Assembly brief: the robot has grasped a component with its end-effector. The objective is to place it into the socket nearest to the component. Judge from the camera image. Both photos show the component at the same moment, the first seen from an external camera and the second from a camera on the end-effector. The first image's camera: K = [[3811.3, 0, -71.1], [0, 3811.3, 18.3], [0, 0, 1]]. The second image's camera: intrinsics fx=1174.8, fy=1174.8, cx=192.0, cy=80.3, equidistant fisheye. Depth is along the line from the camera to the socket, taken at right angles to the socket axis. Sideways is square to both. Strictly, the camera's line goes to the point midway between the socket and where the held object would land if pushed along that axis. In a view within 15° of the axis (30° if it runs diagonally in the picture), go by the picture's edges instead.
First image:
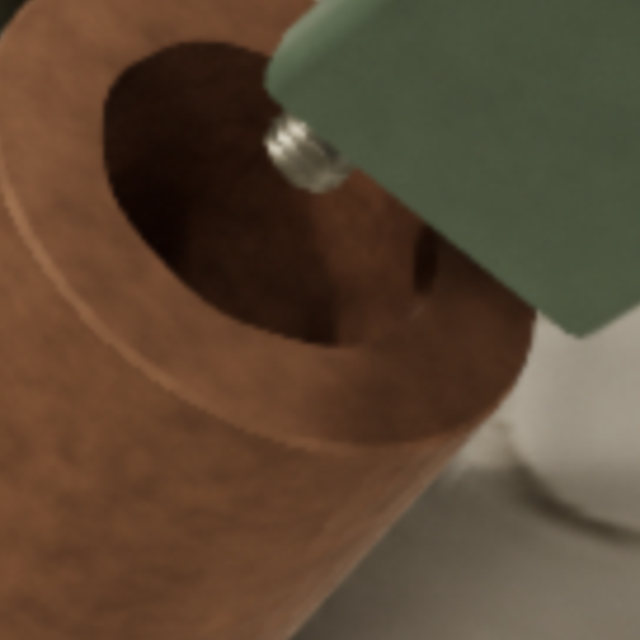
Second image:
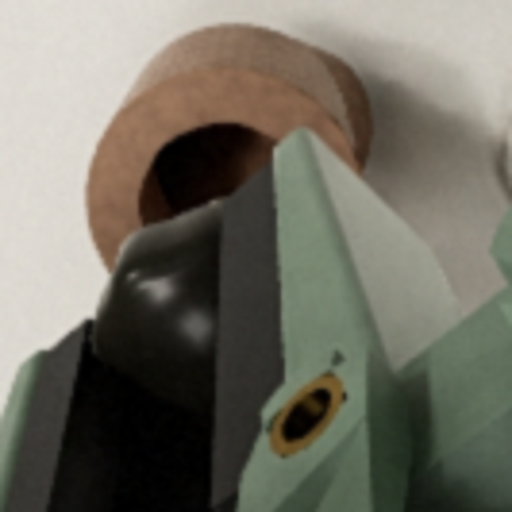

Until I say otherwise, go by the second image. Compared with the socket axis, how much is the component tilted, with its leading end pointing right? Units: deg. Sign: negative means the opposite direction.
-1

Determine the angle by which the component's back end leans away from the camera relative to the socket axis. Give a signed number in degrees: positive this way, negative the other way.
8

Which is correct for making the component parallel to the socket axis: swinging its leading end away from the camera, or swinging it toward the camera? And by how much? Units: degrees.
8° away

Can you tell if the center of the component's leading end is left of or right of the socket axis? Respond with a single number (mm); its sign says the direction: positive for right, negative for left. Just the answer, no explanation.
0.3

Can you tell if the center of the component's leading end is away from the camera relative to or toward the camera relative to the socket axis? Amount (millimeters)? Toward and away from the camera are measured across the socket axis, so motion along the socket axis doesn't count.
0.1 mm away

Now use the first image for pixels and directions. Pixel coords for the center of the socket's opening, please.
(271, 189)

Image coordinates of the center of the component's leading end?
(306, 152)

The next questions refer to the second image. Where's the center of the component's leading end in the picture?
(225, 216)

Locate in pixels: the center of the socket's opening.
(224, 206)

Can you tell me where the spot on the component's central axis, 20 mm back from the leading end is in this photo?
(218, 291)

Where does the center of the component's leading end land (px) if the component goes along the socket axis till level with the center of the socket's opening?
(226, 207)

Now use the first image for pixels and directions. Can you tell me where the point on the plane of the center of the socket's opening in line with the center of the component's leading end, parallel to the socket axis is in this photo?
(275, 191)
